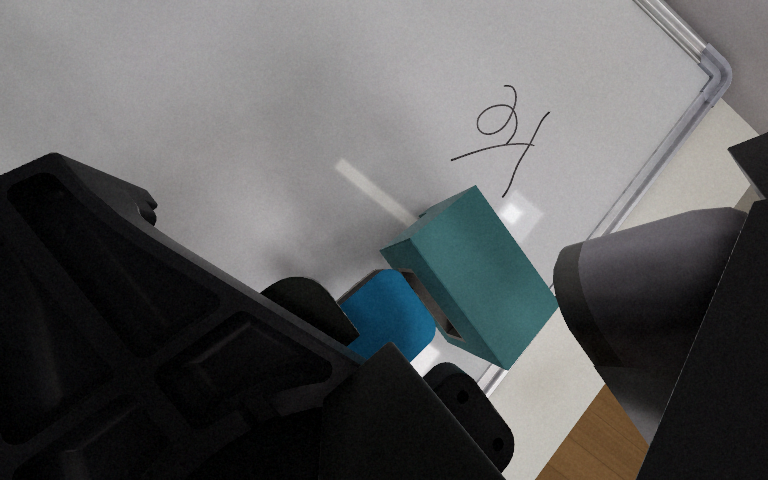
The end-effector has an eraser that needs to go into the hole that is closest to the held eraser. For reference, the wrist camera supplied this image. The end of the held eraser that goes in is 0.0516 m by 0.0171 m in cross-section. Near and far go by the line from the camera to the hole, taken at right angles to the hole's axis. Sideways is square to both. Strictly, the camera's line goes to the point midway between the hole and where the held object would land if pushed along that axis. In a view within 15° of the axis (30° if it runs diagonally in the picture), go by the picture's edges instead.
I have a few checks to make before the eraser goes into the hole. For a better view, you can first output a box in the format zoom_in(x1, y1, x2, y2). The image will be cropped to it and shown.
zoom_in(310, 170, 490, 350)
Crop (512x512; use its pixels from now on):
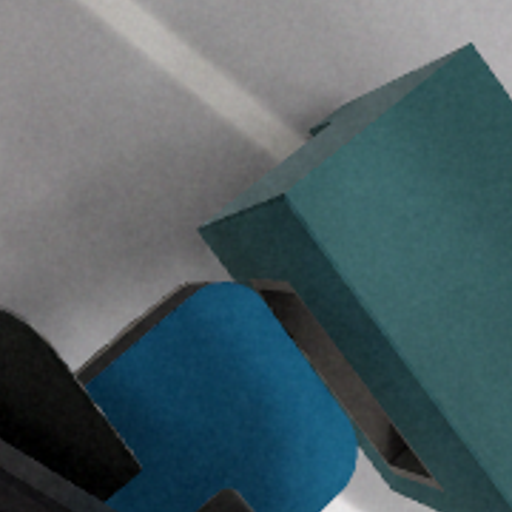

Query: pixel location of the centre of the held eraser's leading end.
(291, 355)

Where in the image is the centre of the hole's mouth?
(342, 382)

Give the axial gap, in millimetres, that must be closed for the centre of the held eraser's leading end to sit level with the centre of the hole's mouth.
9.0 mm

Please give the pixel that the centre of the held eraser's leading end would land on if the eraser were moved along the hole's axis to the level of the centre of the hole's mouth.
(321, 328)

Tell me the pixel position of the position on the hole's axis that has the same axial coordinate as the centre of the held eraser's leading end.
(315, 408)

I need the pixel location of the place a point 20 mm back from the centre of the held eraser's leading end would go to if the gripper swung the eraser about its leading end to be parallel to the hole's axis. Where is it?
(220, 420)

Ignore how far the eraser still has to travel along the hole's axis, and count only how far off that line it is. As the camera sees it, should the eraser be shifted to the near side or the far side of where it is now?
the far side

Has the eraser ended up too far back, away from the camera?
No

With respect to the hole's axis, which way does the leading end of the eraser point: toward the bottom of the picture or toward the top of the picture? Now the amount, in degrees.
1° down

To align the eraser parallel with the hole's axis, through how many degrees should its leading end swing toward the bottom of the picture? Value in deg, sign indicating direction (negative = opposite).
-1
